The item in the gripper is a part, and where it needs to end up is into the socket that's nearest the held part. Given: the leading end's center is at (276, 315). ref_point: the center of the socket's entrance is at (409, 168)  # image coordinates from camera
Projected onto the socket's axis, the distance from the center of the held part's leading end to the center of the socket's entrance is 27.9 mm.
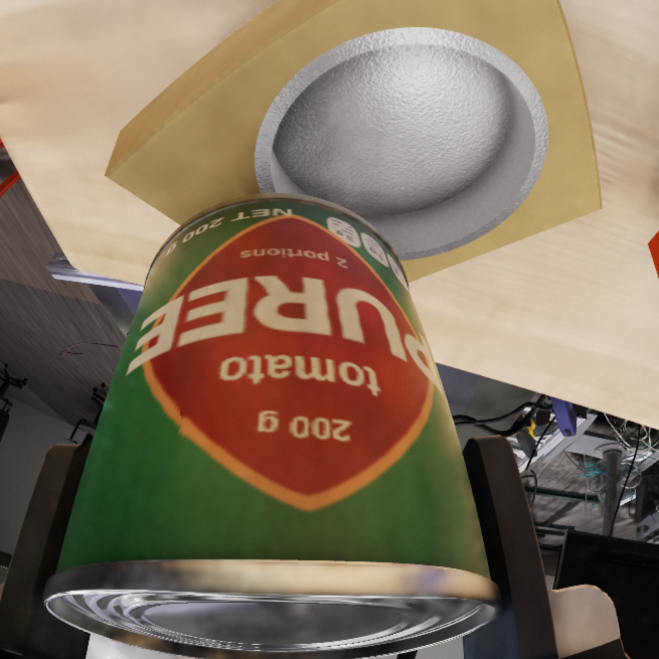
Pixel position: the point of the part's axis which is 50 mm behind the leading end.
(275, 500)
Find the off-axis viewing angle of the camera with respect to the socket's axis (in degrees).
42.6°
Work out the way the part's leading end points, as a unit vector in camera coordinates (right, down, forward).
[0.05, -0.70, 0.72]
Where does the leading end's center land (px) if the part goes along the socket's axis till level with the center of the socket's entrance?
(274, 231)
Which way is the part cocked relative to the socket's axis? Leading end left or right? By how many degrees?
left, 3.3°
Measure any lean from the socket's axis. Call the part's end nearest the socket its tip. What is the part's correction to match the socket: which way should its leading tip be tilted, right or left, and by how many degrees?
Right, 3.3 degrees
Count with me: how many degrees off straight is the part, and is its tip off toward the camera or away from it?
18.9 degrees, away from the camera.
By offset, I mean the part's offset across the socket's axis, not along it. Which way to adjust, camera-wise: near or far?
Near.
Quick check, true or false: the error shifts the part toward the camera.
False
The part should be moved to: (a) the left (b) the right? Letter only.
b
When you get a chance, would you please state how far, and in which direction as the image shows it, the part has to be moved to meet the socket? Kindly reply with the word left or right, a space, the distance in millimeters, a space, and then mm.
right 38 mm
